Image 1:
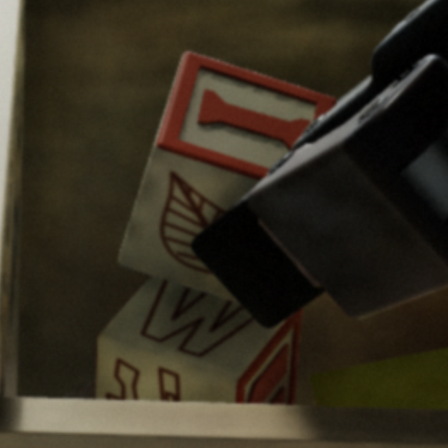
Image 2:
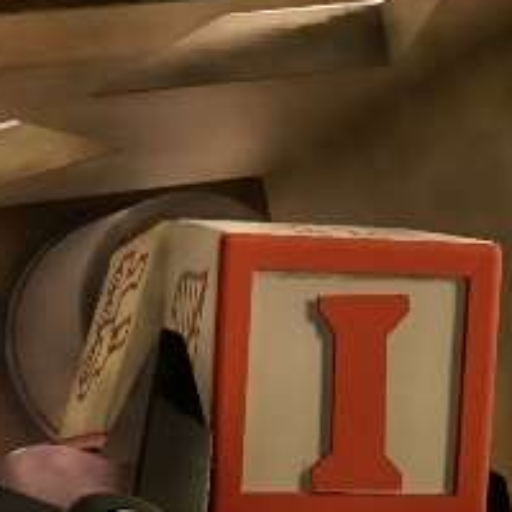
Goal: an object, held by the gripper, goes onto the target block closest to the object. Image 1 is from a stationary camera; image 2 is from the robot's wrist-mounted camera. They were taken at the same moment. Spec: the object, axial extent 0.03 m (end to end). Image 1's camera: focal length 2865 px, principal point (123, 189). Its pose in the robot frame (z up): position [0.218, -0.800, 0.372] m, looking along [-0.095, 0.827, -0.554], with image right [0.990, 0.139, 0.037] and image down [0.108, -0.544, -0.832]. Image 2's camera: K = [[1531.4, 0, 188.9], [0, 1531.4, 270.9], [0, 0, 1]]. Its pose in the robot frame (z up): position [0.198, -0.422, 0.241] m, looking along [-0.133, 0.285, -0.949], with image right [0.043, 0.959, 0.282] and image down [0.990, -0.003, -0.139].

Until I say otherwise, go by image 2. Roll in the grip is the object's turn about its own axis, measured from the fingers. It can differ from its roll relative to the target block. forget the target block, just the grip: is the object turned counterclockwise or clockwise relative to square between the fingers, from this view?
counterclockwise

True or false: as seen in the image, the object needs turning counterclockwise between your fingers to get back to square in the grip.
False

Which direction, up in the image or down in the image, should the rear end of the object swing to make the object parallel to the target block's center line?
Up

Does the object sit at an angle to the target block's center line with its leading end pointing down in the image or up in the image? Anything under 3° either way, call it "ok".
Up

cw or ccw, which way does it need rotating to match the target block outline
cw

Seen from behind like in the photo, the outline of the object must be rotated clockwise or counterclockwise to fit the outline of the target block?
clockwise

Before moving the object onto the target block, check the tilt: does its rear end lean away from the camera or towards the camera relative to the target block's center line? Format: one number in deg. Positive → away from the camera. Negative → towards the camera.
-9
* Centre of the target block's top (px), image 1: (201, 316)
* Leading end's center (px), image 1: (207, 240)
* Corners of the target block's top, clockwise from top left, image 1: (165, 254), (305, 299), (240, 382), (94, 333)
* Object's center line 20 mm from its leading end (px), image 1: (235, 161)
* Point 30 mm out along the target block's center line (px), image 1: (209, 185)
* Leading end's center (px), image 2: (284, 347)
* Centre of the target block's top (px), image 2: (239, 358)
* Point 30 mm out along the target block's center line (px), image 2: (322, 335)
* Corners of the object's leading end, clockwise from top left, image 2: (167, 218), (411, 228), (396, 472), (155, 469)
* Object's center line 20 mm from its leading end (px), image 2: (329, 371)
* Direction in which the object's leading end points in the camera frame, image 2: [-0.18, -0.08, 0.98]
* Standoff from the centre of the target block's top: 17.9 mm
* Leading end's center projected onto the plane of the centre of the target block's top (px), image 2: (238, 360)
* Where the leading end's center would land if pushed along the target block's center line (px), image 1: (202, 317)

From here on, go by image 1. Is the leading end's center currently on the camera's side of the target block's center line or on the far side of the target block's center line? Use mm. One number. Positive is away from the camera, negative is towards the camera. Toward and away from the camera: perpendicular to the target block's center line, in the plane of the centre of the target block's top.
-0.3
